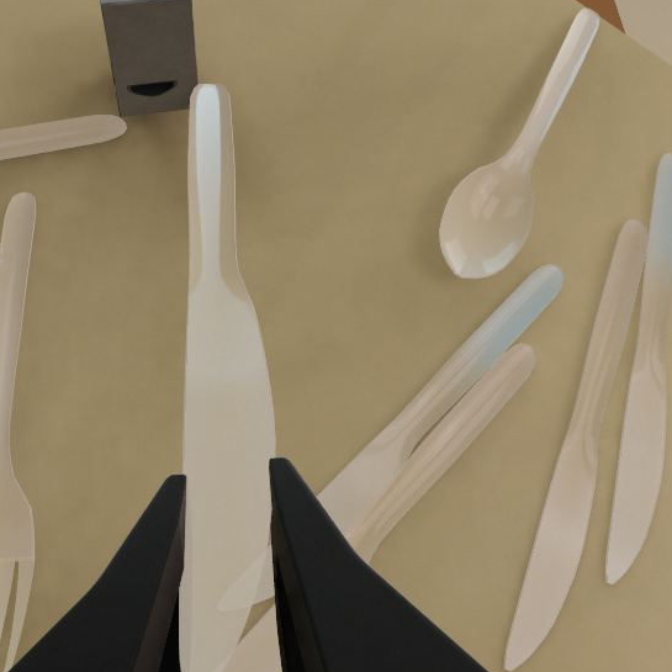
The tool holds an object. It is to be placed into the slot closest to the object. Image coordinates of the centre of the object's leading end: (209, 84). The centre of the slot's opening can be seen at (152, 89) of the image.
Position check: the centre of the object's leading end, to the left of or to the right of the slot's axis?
right

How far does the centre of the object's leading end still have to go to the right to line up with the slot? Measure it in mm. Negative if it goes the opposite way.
-17.1

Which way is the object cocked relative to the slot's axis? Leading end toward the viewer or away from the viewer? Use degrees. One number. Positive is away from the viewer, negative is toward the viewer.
2

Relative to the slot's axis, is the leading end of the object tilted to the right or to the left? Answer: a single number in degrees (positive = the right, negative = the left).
9
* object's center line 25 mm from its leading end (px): (211, 125)
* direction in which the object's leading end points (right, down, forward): [-0.08, -0.69, 0.72]
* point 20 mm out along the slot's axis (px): (161, 122)
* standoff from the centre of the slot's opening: 1.1 mm
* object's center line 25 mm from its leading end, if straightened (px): (225, 124)
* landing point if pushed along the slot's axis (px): (209, 82)
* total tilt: 9 degrees
